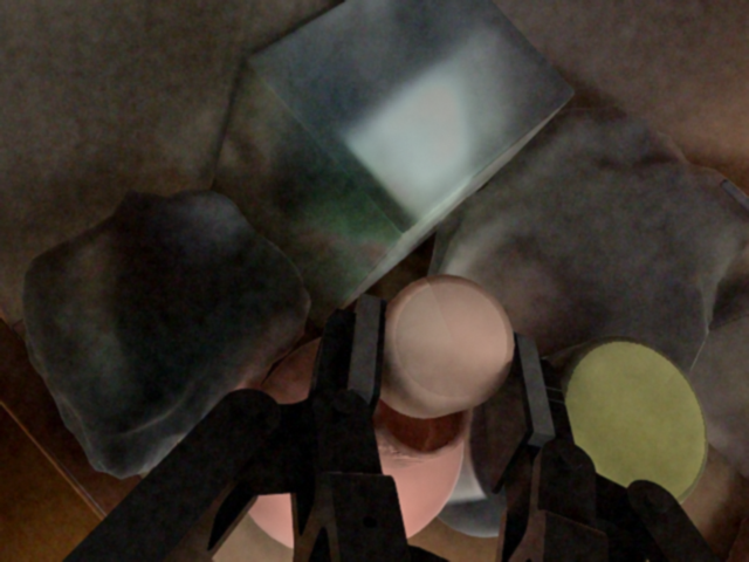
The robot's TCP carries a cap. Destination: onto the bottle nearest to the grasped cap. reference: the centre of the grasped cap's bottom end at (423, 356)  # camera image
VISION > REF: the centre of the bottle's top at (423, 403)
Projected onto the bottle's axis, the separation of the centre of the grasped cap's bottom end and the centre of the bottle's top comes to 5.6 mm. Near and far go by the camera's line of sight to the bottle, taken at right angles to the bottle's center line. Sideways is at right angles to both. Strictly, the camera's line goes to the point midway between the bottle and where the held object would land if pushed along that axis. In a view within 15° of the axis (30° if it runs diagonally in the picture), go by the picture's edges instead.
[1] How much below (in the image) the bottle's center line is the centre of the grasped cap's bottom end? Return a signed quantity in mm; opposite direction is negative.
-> -11.1
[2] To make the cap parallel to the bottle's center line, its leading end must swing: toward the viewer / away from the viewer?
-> toward
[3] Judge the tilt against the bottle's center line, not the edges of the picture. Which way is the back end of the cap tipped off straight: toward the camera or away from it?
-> The back end is tipped toward the camera.
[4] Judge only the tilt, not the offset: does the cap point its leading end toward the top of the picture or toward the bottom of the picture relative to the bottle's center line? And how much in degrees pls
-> up, 1°
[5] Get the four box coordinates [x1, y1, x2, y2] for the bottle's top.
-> [372, 351, 472, 458]
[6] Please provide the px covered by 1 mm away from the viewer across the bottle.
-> 3.3
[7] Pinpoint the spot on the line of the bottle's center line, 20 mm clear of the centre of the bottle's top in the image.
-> (452, 388)
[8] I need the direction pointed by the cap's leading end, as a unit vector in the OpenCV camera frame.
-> [-0.18, 0.24, 0.95]
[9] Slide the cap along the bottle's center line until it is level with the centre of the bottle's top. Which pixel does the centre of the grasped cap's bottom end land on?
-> (416, 361)
